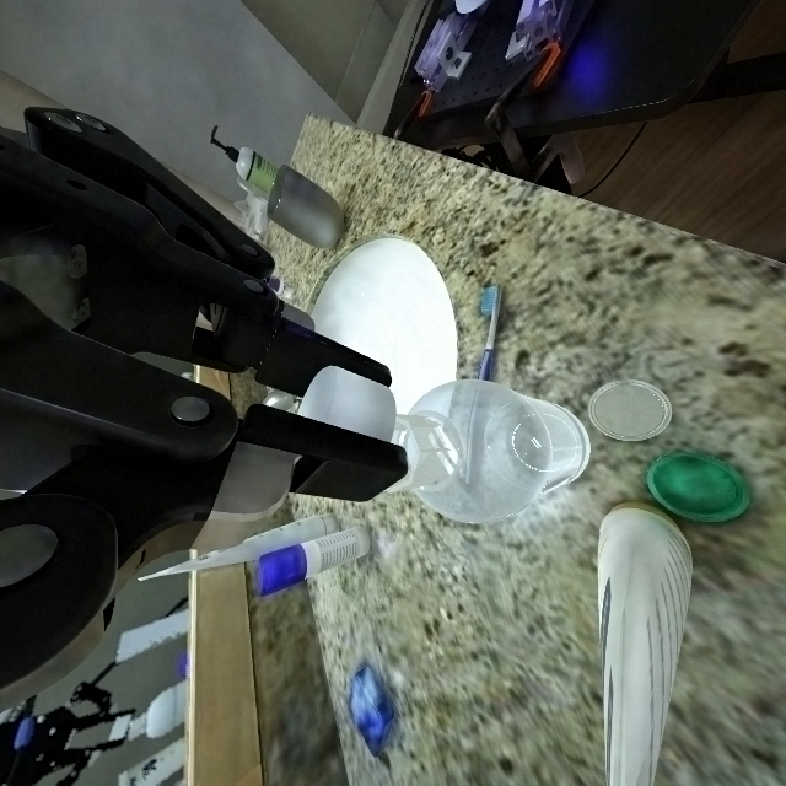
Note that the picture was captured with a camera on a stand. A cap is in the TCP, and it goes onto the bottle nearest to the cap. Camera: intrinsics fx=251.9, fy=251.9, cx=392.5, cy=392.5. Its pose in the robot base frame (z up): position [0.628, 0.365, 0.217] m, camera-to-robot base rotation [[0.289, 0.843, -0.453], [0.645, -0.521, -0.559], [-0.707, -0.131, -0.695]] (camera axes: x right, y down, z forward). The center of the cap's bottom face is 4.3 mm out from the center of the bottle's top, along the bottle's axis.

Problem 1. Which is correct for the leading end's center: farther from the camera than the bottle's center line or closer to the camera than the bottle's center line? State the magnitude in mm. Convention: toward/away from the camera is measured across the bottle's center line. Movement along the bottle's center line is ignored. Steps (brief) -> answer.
Leading end at (368, 429), bottle at (389, 452)
Gap along the axis ≈ 4.3 mm
Pushed straight on, it lands at (378, 429)
Its miss has a component of 10.7 px farther from the camera
Scale that way ≈ 2.17 px/mm
Offset = 10.7 / 2.17 = 4.9 mm
Final answer: farther, 4.9 mm
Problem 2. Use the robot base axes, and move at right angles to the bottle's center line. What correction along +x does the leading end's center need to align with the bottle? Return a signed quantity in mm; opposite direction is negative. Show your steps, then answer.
Move down in the image ≈ 6.9 mm, along [0.91, -0.41, 0.00]
Move farther from the camera ≈ -4.9 mm, along [-0.41, -0.91, 0.00]
x: 6.9 × 0.91 + -4.9 × -0.41 = 8.3 mm
Final answer: +8.3
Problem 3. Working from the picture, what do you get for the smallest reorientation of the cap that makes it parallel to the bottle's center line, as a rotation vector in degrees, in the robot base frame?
[-3, 16, 0]
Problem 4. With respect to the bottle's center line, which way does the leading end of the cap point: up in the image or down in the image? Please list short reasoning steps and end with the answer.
Leading end at (368, 429)
10 mm back along its center line: (339, 420)
If it were straight, that would be at (340, 428)
The difference has a component of 8.1 px up in the image
At about 3.5 px/mm, that's 8.1 / 3.5 = 2.3 mm
Its tail end leans asin(2.3 / 10) = 13° that way, so its leading end points down in the image
Final answer: down
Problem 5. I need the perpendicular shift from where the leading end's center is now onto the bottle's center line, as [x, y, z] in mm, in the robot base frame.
[8.3, 1.7, 0.0]
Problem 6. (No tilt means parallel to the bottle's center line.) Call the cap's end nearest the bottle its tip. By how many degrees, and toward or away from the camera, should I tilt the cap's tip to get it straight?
10 degrees, away from the camera.
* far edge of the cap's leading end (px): (347, 432)
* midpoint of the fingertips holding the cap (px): (381, 429)
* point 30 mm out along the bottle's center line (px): (291, 456)
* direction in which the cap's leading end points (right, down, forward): [0.80, 0.33, 0.51]
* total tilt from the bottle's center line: 17 degrees
